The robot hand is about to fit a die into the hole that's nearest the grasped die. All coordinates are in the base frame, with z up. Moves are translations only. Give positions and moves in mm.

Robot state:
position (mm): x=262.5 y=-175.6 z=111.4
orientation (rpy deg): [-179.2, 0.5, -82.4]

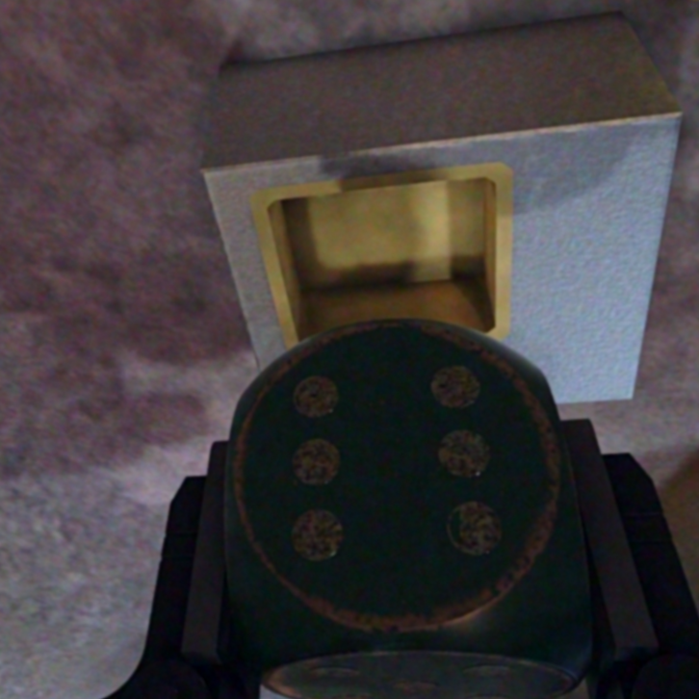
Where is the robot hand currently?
x=262.5 y=-175.6 z=111.4

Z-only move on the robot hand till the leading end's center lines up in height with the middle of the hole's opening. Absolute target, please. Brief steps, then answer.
Now at x=262.5 y=-175.6 z=111.4
Move by x=0.0 y=0.0 z=-48.2
x: 262.5 + 0.0 = 262.5
y: -175.6 + 0.0 = -175.6
z: 111.4 - 48.2 = 63.2
Answer: x=262.5 y=-175.6 z=63.2

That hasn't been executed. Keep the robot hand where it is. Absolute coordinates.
x=262.5 y=-175.6 z=111.4
